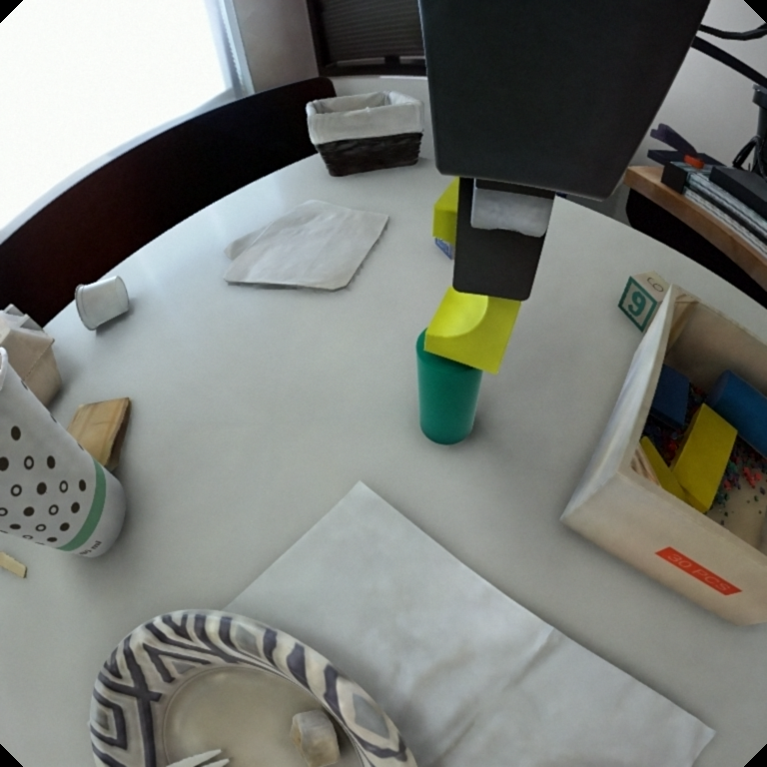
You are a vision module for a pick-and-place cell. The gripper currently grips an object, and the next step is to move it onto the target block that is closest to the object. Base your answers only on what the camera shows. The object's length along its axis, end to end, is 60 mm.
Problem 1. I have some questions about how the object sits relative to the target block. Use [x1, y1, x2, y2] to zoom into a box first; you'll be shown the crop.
[370, 260, 580, 470]
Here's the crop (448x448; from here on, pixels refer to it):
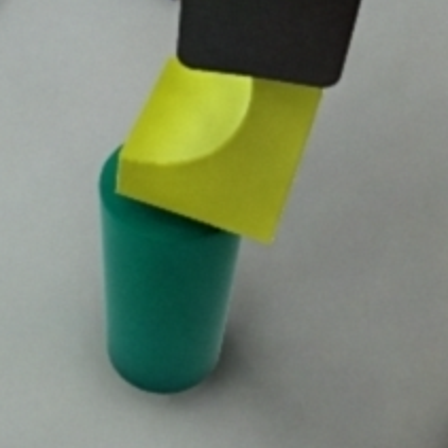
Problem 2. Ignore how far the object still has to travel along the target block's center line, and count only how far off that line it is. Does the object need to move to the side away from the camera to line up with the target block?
No
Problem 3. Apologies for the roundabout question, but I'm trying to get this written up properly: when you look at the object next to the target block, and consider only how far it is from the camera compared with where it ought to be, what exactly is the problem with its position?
It's too far from the camera
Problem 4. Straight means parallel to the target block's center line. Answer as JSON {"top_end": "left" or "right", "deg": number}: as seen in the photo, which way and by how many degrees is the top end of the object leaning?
{"top_end": "right", "deg": 4}
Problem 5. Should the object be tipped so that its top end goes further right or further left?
left
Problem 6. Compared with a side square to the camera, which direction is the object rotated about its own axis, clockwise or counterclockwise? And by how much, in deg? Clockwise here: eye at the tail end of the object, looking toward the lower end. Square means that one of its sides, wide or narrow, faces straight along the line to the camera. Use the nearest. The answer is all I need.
clockwise, 7°
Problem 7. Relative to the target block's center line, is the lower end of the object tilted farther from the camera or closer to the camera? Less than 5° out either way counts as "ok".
ok
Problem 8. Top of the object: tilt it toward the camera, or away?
Away
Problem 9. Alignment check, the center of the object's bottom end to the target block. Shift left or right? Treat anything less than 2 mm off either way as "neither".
left
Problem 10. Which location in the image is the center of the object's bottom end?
(214, 163)
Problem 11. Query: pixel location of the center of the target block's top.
(174, 181)
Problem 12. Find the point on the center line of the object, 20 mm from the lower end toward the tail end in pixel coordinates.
(231, 84)
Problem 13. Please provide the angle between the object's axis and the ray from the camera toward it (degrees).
43°
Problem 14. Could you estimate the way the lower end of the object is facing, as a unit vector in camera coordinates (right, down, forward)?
[0.04, 0.56, 0.83]
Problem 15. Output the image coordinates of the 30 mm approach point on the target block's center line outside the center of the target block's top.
(179, 55)
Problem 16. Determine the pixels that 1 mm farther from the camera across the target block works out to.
3.9
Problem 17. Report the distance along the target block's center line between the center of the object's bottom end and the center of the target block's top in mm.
3.4 mm
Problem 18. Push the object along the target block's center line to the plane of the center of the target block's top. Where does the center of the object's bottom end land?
(213, 175)
